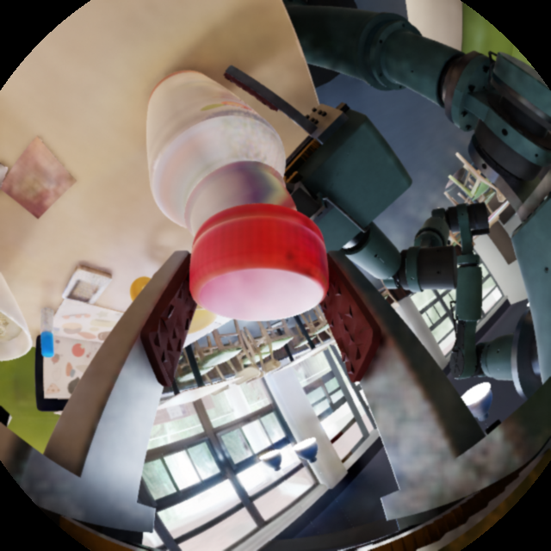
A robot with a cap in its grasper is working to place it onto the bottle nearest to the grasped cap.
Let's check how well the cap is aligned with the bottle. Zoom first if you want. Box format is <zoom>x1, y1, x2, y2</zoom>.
<zoom>140, 120, 370, 350</zoom>
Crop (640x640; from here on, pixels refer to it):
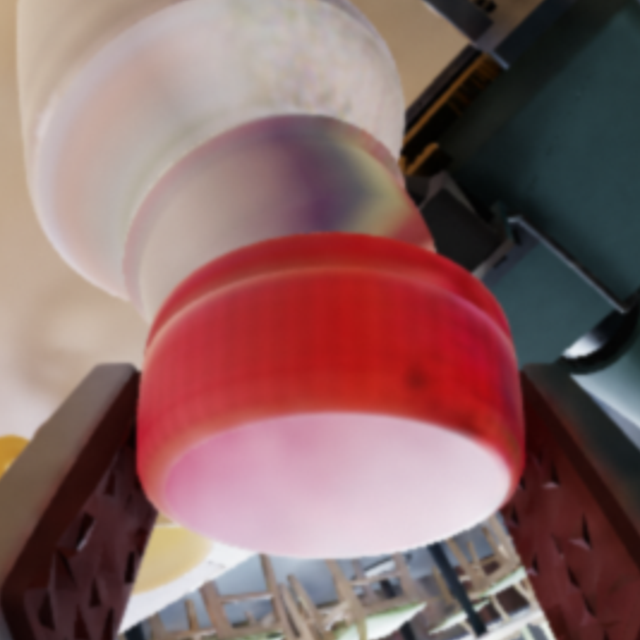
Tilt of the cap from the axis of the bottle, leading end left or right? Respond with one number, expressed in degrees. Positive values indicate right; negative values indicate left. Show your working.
Leading end at (329, 363)
10 mm back along its center line: (330, 440)
If it were straight, that would be at (366, 434)
The difference has a component of 34.2 px left
At about 9.43 px/mm, that's 34.2 / 9.43 = 3.6 mm
Its rear end leans asin(3.6 / 10) = 21° that way, so its leading end points right
Answer: +21
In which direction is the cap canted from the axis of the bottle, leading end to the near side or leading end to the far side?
far side
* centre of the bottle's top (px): (305, 311)
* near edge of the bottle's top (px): (255, 214)
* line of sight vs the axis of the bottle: 52 deg
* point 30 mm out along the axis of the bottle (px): (418, 525)
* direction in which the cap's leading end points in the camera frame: [-0.05, -0.87, 0.50]
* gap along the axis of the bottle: 8.4 mm
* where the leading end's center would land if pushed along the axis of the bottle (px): (302, 311)
